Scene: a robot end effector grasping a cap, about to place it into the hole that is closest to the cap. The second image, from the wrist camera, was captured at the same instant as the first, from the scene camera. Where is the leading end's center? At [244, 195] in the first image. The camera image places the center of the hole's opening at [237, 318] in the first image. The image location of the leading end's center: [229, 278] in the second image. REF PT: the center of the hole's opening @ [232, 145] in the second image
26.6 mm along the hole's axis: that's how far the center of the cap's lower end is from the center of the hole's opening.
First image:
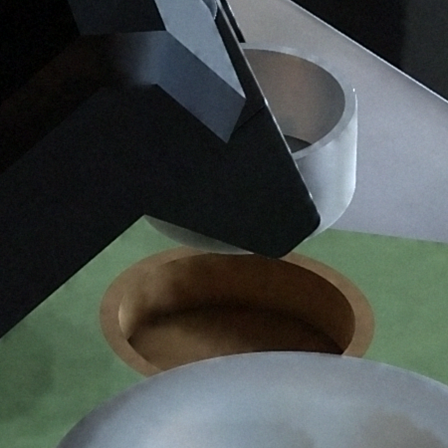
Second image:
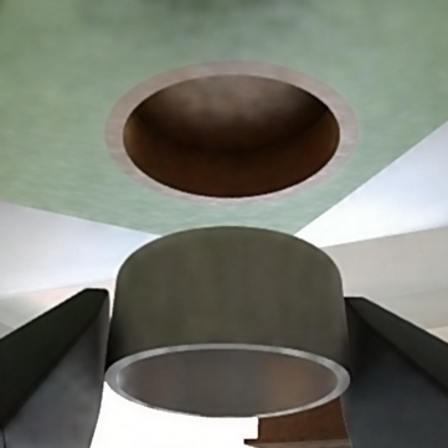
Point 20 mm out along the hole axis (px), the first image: [242, 225]
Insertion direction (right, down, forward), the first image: [-0.07, 0.81, 0.58]
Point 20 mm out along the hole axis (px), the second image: [231, 242]
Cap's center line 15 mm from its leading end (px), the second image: [227, 362]
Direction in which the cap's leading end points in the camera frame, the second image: [0.07, -0.86, 0.50]
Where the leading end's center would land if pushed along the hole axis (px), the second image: [230, 145]
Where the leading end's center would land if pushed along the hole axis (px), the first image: [238, 318]
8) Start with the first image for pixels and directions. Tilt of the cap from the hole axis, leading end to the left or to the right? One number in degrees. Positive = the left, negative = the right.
-5
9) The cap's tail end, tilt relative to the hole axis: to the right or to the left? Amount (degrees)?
Left, 5°
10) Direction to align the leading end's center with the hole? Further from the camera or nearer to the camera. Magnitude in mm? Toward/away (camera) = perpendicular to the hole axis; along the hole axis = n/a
0 mm
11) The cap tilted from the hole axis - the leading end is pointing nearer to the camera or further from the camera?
Further
